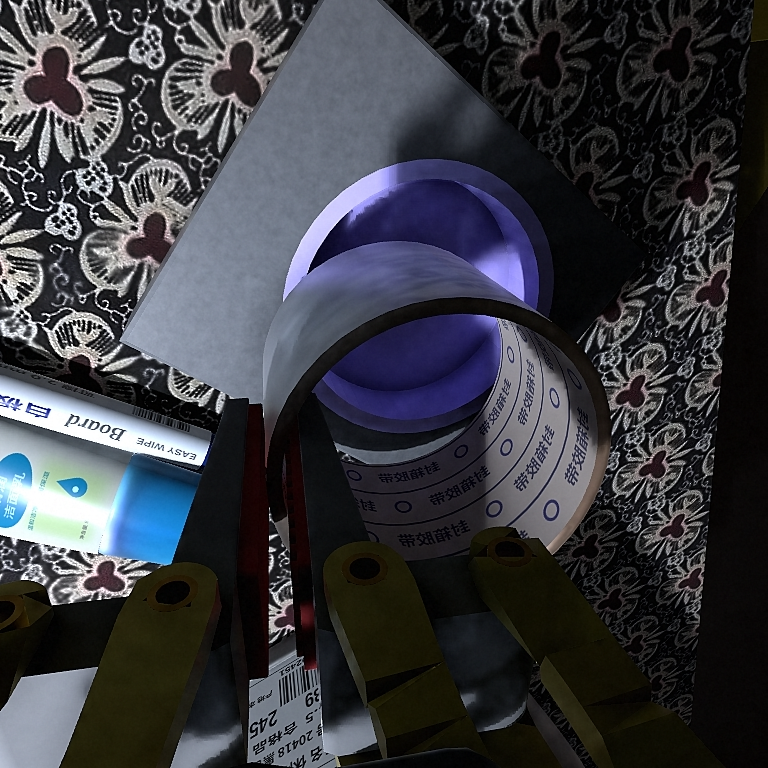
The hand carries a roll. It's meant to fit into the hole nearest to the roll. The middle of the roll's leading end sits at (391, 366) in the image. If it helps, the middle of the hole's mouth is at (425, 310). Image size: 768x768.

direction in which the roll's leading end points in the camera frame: [-0.19, -0.41, 0.89]
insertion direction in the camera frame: [-0.25, -0.42, 0.87]
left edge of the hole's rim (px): (300, 320)
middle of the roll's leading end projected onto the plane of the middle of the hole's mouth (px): (384, 356)
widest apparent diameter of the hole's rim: 252 px
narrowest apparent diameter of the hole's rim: 224 px
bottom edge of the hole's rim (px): (421, 418)

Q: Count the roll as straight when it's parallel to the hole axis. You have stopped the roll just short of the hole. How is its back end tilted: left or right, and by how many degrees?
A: Left, 4°

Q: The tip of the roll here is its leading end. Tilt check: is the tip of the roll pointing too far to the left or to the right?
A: right

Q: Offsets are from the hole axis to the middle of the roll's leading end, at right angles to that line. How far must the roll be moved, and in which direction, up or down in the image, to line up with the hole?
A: 15 mm up

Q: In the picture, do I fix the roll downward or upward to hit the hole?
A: Fix it upward in the picture.
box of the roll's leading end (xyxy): [263, 241, 510, 472]
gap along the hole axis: 8 mm

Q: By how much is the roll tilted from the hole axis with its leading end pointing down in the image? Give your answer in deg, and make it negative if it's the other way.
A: 1

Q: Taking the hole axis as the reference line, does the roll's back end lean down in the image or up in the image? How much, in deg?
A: 1° up

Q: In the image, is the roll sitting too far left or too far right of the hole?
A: Left
